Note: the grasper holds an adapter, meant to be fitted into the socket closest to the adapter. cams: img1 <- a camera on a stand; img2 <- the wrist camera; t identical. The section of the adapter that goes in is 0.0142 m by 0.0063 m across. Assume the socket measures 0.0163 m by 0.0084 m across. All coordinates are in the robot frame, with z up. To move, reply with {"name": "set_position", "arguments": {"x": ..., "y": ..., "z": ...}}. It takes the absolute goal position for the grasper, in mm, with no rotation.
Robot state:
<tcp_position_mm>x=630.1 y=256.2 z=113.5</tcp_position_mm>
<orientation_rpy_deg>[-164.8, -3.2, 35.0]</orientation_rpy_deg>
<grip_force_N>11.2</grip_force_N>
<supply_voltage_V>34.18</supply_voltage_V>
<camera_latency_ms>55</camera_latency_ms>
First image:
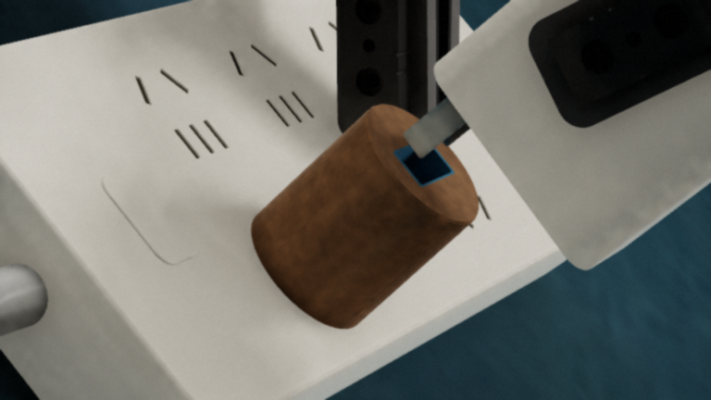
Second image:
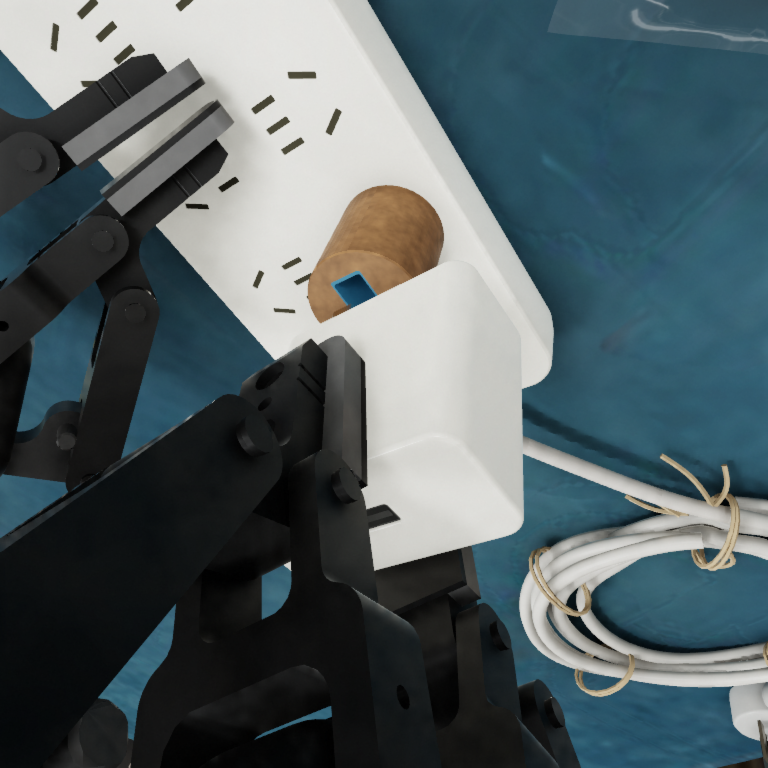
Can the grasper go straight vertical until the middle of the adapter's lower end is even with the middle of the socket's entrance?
{"name": "set_position", "arguments": {"x": 630.1, "y": 256.2, "z": 108.9}}
